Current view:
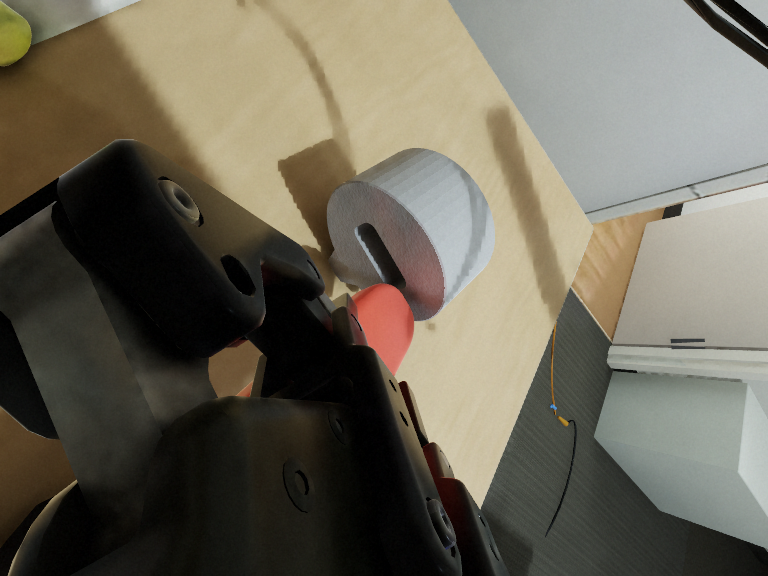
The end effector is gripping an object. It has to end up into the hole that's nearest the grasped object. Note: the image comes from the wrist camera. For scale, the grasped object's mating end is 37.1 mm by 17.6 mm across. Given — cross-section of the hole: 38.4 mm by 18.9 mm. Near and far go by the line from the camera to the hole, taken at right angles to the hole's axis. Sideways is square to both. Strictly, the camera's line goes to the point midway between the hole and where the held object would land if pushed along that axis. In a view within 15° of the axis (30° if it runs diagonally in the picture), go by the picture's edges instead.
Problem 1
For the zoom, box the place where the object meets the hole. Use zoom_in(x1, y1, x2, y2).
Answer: zoom_in(290, 160, 550, 420)
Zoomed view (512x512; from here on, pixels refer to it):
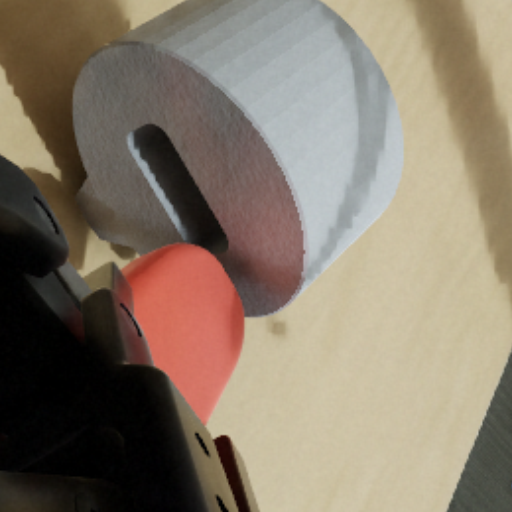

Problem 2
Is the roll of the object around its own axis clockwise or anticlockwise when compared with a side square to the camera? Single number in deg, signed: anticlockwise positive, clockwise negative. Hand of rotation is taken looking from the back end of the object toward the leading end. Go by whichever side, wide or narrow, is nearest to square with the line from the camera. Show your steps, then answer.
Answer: Across its leading end, its midline runs from (189, 253) to (225, 311)
Square to the camera, that would run from (179, 260) to (235, 305)
So it's rolled about 26° clockwise
So: -26

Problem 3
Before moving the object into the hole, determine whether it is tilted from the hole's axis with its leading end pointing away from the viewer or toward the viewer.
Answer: away

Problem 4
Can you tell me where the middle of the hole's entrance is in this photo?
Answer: (177, 192)

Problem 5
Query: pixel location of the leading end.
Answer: (207, 282)

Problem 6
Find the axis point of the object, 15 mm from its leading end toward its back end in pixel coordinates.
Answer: (183, 313)

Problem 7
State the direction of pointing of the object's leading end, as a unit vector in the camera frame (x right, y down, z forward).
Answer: [0.42, -0.46, 0.78]

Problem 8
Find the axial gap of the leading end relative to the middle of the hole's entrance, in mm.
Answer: 7.6

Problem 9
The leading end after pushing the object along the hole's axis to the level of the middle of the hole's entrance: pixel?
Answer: (226, 266)

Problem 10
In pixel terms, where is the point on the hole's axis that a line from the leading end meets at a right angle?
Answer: (156, 207)

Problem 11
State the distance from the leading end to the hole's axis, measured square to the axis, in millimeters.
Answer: 23.4
